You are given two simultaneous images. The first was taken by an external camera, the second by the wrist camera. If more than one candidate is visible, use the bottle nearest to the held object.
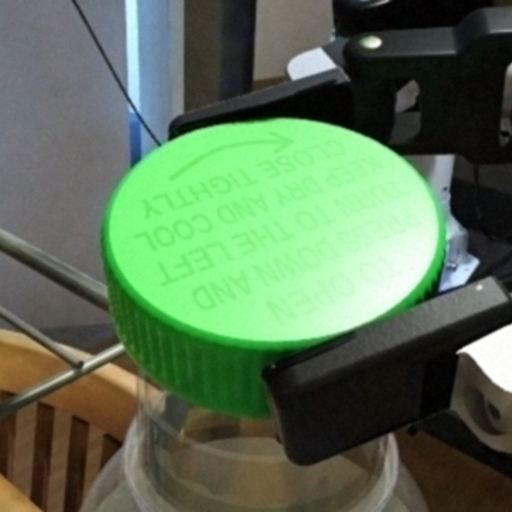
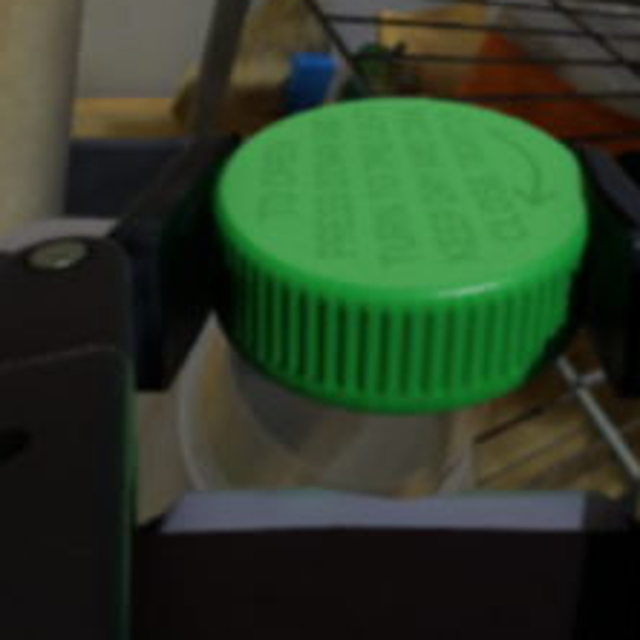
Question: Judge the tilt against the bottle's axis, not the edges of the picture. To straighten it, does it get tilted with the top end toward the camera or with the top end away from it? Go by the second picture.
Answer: Top toward
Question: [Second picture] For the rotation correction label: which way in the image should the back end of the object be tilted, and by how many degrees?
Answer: Right, 20°
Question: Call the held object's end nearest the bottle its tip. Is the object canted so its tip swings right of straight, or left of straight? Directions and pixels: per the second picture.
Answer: Right
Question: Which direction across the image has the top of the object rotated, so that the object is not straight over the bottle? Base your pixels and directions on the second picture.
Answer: Left
